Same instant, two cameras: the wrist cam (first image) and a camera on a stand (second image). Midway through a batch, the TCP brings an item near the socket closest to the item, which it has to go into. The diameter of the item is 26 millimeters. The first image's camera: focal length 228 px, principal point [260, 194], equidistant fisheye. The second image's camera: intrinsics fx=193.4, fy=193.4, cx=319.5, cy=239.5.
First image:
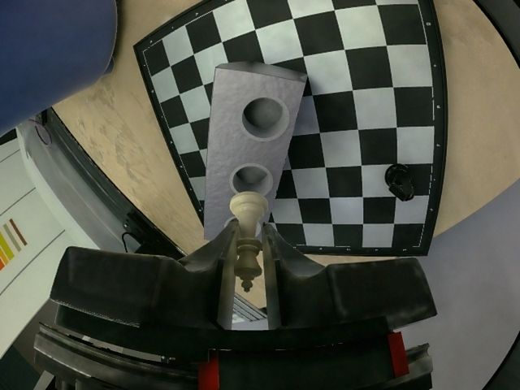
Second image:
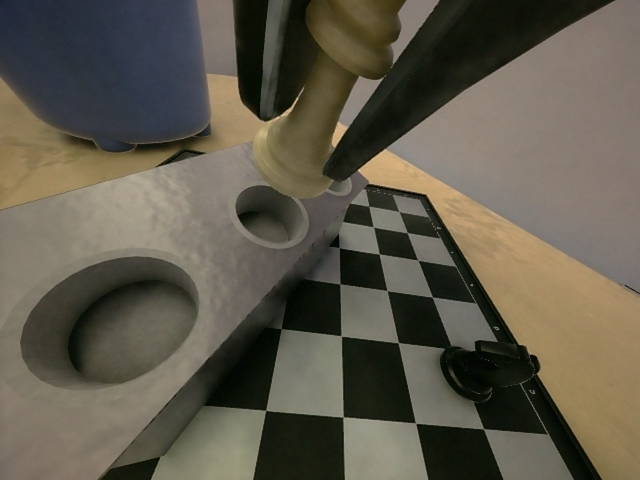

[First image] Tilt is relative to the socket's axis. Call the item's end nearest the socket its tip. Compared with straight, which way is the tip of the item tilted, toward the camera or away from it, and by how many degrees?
Toward the camera, 10°

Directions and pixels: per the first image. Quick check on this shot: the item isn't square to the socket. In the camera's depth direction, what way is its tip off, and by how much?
Toward the camera, 10°

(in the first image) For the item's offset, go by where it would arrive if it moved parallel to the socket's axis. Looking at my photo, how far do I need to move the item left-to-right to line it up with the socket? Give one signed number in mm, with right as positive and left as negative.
+1 mm
